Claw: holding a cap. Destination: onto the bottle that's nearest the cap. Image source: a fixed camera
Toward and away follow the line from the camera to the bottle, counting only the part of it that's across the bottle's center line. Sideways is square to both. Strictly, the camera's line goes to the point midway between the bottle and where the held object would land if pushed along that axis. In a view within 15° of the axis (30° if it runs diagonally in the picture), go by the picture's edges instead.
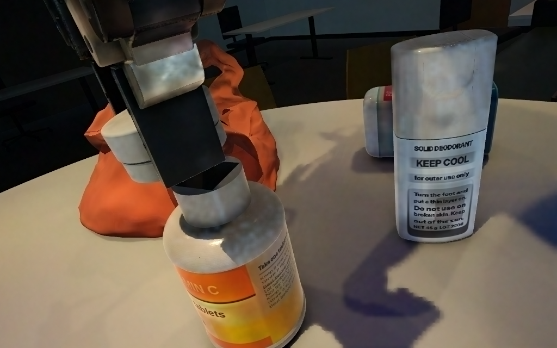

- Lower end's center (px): (179, 153)
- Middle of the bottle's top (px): (206, 173)
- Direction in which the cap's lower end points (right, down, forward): [0.29, 0.82, 0.50]
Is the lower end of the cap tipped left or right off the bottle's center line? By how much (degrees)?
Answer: Right, 5°
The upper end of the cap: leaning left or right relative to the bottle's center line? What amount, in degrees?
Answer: Left, 5°
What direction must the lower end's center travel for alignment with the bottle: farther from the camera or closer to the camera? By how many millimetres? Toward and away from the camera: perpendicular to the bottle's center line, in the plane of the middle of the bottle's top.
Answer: Farther, 7.3 mm
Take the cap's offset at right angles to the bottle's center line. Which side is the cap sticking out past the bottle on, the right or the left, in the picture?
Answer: left
